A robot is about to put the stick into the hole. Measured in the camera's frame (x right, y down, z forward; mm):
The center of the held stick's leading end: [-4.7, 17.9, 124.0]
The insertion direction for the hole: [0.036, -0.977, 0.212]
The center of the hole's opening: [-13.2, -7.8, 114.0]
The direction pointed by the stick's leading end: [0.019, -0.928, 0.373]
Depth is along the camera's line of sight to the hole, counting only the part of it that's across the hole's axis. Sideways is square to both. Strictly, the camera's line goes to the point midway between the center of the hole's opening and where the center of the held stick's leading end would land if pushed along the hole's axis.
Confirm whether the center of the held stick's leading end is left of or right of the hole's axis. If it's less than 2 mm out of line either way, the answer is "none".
Right

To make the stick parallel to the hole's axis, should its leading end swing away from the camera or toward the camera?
Toward

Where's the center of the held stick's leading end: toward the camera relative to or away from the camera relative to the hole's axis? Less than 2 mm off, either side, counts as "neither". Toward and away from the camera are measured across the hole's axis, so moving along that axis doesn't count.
Away
